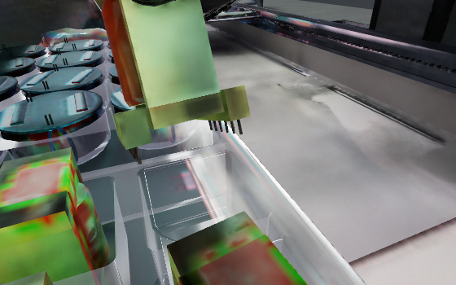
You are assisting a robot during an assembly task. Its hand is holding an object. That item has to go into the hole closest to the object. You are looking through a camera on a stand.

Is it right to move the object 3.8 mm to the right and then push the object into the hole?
No. Tilt the object's top 7° to the right and 23° toward the viewer, pivoting on its leading end. Turn it 7° clockwise, as seen from its top. Then make that move, and slide it straight in.
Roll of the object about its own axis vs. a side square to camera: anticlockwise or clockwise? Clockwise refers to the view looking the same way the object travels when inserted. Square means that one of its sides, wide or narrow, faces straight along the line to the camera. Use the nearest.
anticlockwise
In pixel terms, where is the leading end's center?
(182, 144)
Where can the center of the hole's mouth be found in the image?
(198, 189)
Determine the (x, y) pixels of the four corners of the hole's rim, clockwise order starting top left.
(136, 170), (230, 149), (276, 214), (148, 252)
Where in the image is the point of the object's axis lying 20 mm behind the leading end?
(167, 81)
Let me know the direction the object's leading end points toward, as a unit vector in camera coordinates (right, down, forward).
[0.21, 0.97, 0.14]
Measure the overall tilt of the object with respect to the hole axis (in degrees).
24°
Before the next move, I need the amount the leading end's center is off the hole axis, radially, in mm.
3.9 mm
